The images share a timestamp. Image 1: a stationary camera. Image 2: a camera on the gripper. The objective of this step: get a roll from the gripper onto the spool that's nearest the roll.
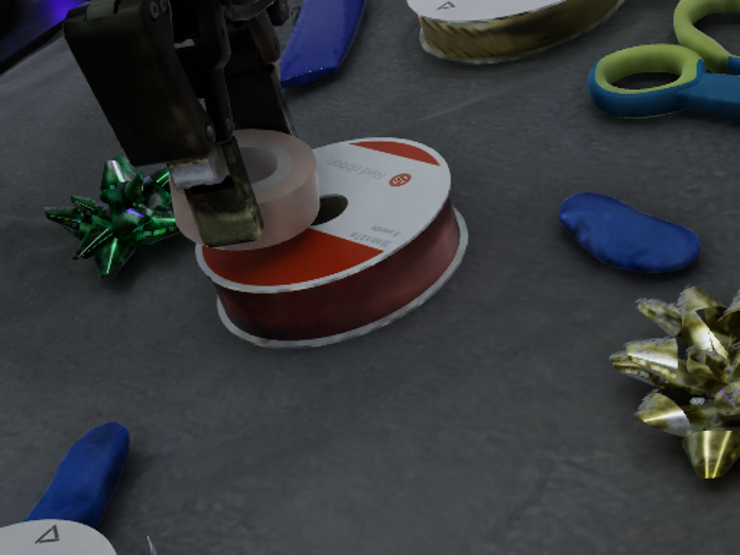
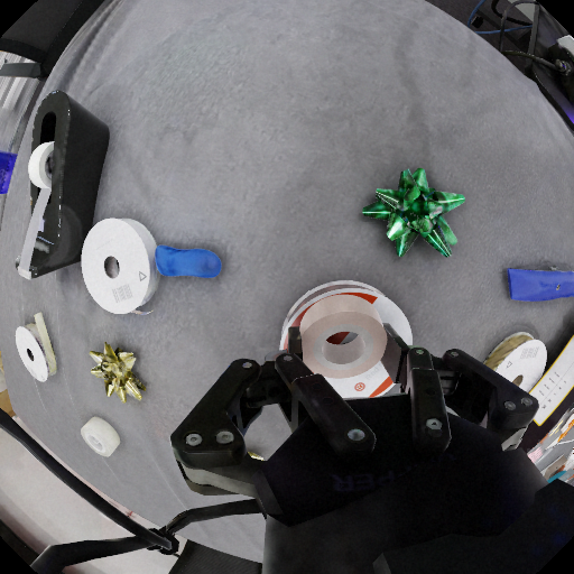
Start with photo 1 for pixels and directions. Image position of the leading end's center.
(247, 210)

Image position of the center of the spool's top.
(321, 209)

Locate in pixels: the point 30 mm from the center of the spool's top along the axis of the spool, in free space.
(295, 140)

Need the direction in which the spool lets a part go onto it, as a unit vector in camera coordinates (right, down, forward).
[0.30, 0.81, 0.51]

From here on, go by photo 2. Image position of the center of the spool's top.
(348, 355)

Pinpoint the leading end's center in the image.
(340, 329)

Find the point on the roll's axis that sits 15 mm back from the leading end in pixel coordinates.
(343, 344)

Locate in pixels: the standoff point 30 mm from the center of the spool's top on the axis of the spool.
(354, 377)

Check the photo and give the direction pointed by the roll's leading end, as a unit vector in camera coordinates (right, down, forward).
[0.07, -0.47, 0.88]

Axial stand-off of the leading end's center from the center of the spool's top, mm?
9.4 mm

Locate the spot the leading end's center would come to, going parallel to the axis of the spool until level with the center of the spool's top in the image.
(339, 324)

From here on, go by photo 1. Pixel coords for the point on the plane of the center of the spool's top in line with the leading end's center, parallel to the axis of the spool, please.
(256, 231)

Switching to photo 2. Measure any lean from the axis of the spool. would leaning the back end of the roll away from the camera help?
no

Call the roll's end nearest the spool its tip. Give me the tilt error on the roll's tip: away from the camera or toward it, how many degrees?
Toward the camera, 13.6°

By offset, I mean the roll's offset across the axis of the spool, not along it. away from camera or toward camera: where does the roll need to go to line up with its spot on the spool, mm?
away from camera, 25.5 mm

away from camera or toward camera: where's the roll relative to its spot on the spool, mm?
toward camera, 25.5 mm

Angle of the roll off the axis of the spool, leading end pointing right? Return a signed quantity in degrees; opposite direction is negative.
4.9

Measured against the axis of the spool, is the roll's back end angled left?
yes

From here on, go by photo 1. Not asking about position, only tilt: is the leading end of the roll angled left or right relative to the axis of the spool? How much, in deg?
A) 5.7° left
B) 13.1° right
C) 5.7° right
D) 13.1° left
D

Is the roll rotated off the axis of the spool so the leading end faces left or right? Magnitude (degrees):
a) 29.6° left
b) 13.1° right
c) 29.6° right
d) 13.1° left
d
